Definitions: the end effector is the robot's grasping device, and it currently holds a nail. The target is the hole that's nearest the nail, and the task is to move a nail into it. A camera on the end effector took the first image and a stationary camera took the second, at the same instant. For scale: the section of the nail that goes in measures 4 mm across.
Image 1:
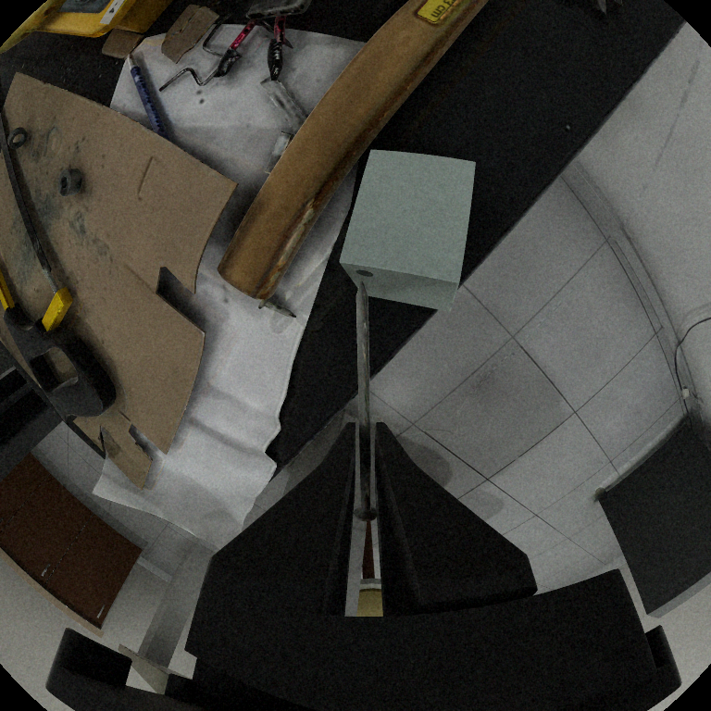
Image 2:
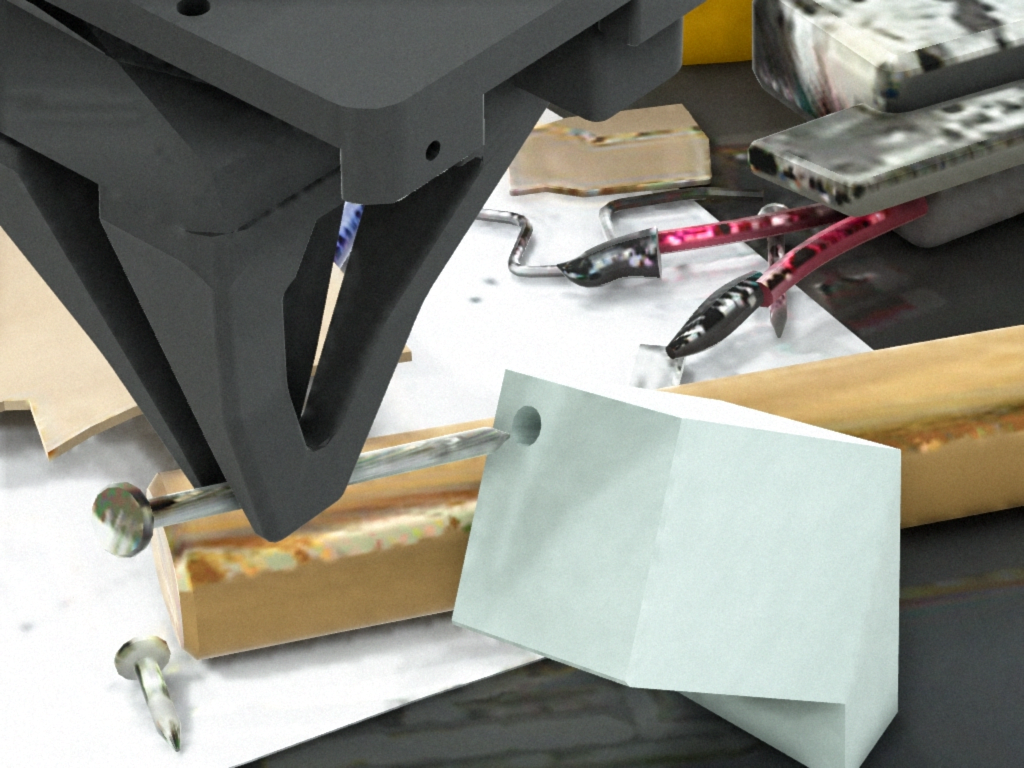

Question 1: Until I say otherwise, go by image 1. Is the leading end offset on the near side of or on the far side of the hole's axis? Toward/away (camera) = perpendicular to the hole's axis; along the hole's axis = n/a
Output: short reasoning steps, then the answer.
Image 1: leading end at (361, 281), hole at (364, 273)
Image 2: leading end at (508, 436), hole at (526, 426)
Let g be the gap along the axis, d the offset away from image 1's camera, and s the offset to the right in image 1
s ≈ -0.3 mm
In image 1 it looks 2.9 mm out along the axis: 0.96 g + 0.29 d = 2.9
In image 2 it looks 1.8 mm across the axis (down is positive): 0.93 d + 0.36 s = 1.8
Solving: g = 2.4 mm, d = 2.1 mm
Answer: far side
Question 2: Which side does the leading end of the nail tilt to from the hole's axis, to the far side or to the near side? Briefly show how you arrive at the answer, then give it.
If it were straight, the nail would be seen about 74° from end-on
It's seen about 82° from end-on
Its tail end leans 82 - 74 = 8° to the far side, so its leading end points to the near side
Answer: near side
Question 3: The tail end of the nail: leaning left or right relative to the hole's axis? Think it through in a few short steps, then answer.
Leading end at (361, 281)
50 mm back along its center line: (364, 425)
If it were straight, that would be at (327, 425)
The difference has a component of 37.6 px right
At about 2.92 px/mm, that's 37.6 / 2.92 = 12.9 mm
Its tail end leans asin(12.9 / 50) = 15° that way, so its leading end points left
Answer: right
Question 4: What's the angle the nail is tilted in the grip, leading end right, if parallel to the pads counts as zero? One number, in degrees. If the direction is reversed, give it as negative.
-2
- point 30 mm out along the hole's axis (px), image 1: (343, 360)
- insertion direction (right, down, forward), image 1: [0.23, -0.97, 0.04]
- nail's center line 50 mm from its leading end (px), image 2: (297, 481)
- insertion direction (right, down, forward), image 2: [0.71, 0.11, 0.69]
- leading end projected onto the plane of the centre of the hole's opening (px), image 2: (519, 437)
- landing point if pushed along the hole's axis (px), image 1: (363, 274)
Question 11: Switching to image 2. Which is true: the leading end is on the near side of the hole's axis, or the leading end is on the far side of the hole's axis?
far side
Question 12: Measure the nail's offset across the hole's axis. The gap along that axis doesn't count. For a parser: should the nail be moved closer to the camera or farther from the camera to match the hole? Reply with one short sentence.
It should be moved closer to the camera.
